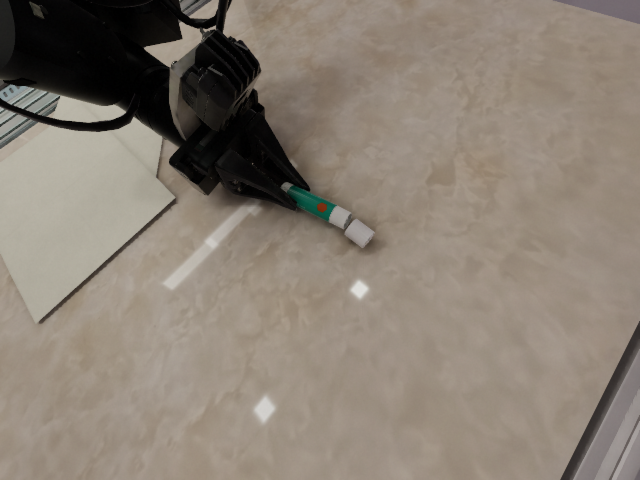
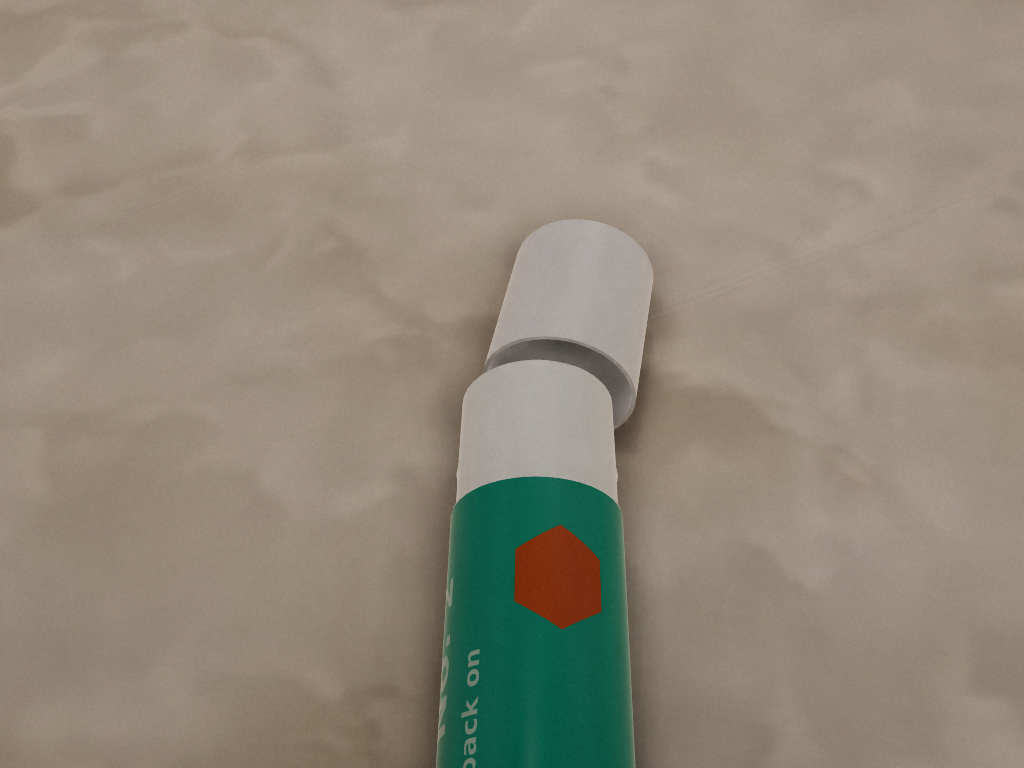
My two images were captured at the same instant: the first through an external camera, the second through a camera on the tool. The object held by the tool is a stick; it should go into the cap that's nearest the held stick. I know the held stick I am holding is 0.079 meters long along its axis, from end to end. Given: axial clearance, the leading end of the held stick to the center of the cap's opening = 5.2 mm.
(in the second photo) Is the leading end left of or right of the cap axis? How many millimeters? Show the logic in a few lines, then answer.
Leading end at [537, 403], cap at [558, 390]
Gap along the axis ≈ 5.2 mm
Pushed straight in, it lands at [544, 371]
Its miss has a component of 17.3 px left
Scale that way ≈ 8.1 px/mm
Offset = 17.3 / 8.1 = 2.1 mm
Answer: 2.1 mm left

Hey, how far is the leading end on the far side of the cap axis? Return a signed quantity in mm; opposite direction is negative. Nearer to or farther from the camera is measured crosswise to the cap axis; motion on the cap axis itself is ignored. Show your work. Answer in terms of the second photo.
The second photo: leading end at [537, 403], cap at [558, 390]
The first photo: leading end at [347, 221], cap at [350, 226]
Let g be the gap along the axis, d the offset away from the second photo's camera, and s the offset to the right in the second photo
s ≈ -2.1 mm
In the second photo it looks 2.2 mm out along the axis: 0.77 g + 0.64 d + 0.01 s = 2.2
In the first photo it looks 5.5 mm out along the axis: 0.98 g - 0.19 d + 0.04 s = 5.5
Solving: g = 5.2 mm, d = -2.7 mm
Answer: -2.7

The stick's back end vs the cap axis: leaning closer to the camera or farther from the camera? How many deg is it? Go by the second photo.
2 degrees farther

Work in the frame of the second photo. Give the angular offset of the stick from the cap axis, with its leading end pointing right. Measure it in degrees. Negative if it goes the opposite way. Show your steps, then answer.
Leading end at [537, 403]
30 mm back along its center line: [536, 641]
If it were straight, that would be at [485, 629]
The difference has a component of 52.9 px right
At about 9.8 px/mm, that's 52.9 / 9.8 = 5.4 mm
Its back end leans asin(5.4 / 30) = 10° that way, so its leading end points left
Answer: -10

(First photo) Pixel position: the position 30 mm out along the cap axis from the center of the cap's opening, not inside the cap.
[327, 209]

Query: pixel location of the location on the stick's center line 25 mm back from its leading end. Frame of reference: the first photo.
[326, 210]

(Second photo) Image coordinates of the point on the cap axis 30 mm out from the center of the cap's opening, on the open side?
[512, 602]

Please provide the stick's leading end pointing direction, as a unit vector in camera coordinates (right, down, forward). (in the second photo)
[0.02, -0.80, 0.60]

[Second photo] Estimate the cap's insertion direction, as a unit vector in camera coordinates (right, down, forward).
[0.19, -0.75, 0.63]

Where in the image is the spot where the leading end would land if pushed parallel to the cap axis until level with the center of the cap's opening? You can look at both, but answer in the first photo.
[352, 224]

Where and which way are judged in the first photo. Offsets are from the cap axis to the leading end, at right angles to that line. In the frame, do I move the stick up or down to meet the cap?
down

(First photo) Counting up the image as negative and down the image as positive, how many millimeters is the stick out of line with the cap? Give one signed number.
-2.7 mm
